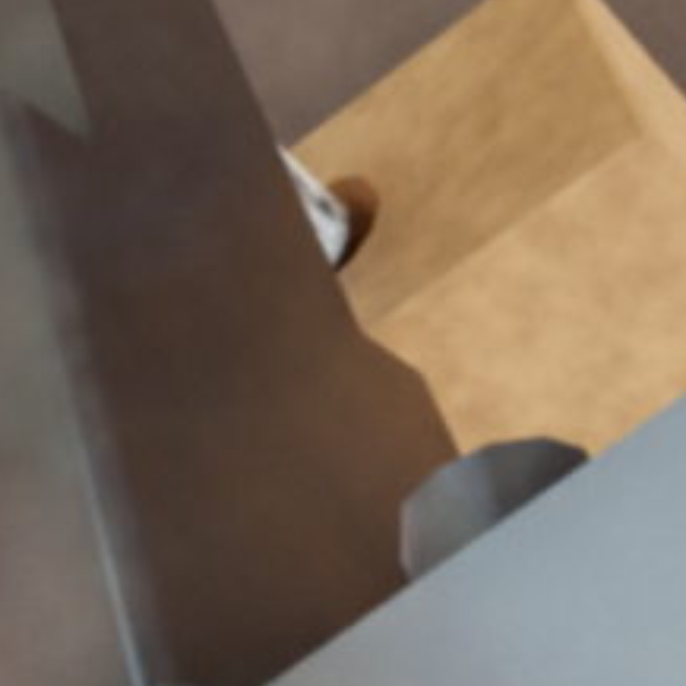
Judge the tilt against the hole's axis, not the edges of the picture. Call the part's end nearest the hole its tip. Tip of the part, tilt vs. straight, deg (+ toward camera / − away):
6°
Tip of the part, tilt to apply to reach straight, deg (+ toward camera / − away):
-6°
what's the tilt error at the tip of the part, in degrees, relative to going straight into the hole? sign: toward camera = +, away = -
+6°
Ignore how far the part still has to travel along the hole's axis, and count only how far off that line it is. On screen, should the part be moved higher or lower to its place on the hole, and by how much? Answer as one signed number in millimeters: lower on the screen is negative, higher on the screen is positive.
+2 mm
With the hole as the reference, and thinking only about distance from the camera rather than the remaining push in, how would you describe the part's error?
Closer to the camera than the target
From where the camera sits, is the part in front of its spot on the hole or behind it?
in front
